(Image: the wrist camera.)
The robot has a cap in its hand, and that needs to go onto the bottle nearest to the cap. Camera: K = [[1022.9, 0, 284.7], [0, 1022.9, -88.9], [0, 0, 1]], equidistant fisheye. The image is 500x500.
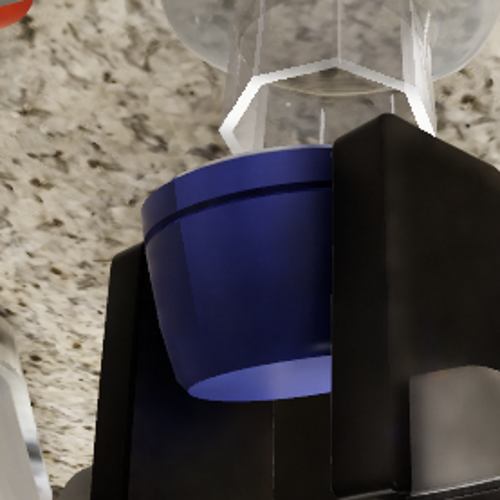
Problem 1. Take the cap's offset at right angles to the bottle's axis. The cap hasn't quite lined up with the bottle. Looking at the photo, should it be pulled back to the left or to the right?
It should be pulled back to the right.
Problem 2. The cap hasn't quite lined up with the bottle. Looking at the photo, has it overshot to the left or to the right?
It has overshot to the left.
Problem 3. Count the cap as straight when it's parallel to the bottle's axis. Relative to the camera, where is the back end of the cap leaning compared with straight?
Away from the camera
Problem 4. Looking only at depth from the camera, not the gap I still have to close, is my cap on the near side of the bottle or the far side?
It's on the far side.
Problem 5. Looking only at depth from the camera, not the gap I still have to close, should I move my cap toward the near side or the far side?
Toward the near side.
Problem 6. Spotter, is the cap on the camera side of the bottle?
No
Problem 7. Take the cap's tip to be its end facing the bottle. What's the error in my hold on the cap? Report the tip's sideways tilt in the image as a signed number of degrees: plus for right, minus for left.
-11°
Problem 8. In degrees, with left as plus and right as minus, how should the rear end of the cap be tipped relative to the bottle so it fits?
+11°
